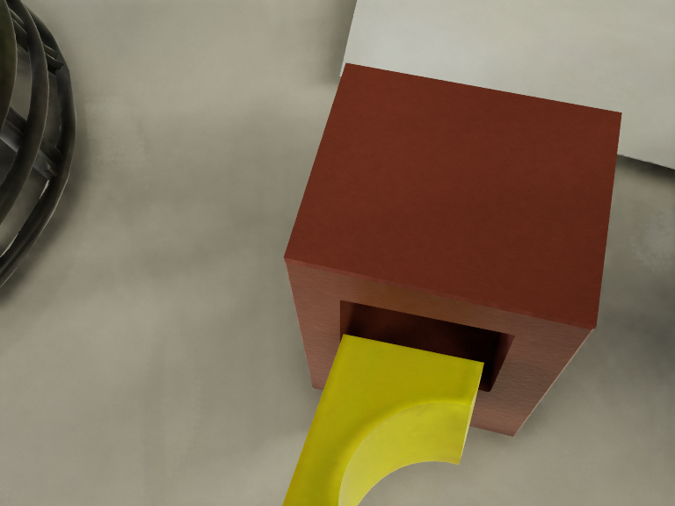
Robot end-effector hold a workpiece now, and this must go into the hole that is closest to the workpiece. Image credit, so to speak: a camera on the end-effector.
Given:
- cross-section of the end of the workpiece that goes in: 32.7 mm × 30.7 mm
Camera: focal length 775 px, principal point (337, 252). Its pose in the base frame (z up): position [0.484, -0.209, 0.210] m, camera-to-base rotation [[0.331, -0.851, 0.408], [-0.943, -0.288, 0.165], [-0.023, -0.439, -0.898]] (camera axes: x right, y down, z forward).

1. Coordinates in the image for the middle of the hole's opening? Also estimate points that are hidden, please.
(418, 347)
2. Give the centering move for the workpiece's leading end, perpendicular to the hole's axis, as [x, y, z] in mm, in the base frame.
[0.1, -0.7, 9.8]
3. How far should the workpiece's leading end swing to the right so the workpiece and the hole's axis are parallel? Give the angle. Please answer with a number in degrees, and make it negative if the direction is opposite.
-3
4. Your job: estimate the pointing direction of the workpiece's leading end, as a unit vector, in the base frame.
[0.99, 0.03, -0.16]
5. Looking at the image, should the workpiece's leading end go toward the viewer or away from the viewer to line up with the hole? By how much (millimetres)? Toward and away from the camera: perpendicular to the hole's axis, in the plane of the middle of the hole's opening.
Toward, 9.8 mm
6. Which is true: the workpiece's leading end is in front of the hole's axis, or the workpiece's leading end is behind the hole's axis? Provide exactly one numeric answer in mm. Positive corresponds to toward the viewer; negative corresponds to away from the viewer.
-9.8
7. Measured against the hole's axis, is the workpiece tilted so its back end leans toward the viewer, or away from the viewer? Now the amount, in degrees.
Toward, 9°
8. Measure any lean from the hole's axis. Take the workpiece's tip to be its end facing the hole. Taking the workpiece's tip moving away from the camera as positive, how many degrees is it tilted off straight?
9°
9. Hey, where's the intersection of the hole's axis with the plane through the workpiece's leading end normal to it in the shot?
(415, 365)
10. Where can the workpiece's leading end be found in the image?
(408, 377)
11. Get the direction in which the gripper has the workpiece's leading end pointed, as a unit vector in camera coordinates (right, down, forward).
[0.30, -0.78, 0.55]
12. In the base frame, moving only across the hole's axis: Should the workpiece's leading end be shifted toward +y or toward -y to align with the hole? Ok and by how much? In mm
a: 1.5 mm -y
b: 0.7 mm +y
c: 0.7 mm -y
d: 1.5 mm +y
c
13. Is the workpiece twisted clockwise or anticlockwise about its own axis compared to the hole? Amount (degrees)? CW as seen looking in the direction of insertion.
Anticlockwise, 2°
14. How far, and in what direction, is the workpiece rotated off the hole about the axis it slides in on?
2 degrees counterclockwise
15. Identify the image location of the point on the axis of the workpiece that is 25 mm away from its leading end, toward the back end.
(377, 484)
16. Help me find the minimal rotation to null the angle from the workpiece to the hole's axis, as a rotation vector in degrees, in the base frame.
[1, -9, 3]
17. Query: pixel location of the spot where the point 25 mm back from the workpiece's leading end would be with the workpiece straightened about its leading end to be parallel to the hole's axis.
(383, 490)
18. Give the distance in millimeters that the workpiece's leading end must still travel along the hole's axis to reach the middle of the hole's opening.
3.9 mm
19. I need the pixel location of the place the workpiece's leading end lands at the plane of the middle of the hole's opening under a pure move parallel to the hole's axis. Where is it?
(412, 361)
